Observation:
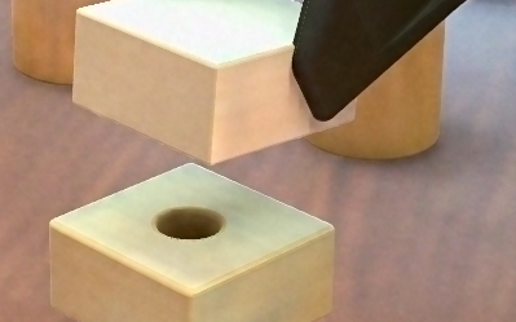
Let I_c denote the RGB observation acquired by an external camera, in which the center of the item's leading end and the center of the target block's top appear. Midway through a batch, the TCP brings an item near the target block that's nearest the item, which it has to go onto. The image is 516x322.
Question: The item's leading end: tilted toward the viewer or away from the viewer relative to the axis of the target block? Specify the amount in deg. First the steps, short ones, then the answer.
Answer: If it were straight, the item would be seen about 66° from end-on
It's seen about 69° from end-on
Its top leans 69 - 66 = 3° away from the viewer, so its leading end points toward the viewer
Answer: Toward, 3°
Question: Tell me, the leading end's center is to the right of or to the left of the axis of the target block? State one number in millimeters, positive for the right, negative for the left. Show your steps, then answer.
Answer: Leading end at x=212, y=112, target block at x=191, y=222
Gap along the axis ≈ 16.5 mm
Pushed straight on, it lands at x=211, y=214
Its miss has a component of 19.6 px to the right
Scale that way ≈ 6.81 px/mm
Offset = 19.6 / 6.81 = 2.9 mm
Answer: 2.9
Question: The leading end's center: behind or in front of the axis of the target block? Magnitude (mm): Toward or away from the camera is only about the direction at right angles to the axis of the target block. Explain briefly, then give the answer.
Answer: Leading end at x=212, y=112, target block at x=191, y=222
Gap along the axis ≈ 16.5 mm
Pushed straight on, it lands at x=211, y=214
Its miss has a component of 8.5 px away from the viewer
Scale that way ≈ 3.09 px/mm
Offset = 8.5 / 3.09 = 2.8 mm
Answer: Behind, 2.8 mm
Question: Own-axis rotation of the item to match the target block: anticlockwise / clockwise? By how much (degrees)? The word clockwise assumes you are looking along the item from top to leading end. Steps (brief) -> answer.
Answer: Across its leading end, its midline runs from x=144, y=83 to x=285, y=143
Matched to the target block, that would run from x=143, y=83 to x=287, y=143
So it's rolled about 1° clockwise
Answer: Anticlockwise, 1°
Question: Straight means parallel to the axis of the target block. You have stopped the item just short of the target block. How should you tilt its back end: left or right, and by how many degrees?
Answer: Left, 3°
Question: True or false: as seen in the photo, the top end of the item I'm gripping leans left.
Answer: False
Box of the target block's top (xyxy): [44, 159, 340, 294]
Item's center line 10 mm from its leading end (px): x=217, y=47
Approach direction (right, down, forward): [0.03, 0.92, 0.39]
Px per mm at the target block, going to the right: 6.8
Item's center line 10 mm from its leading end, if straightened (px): x=213, y=48
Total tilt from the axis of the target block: 4°
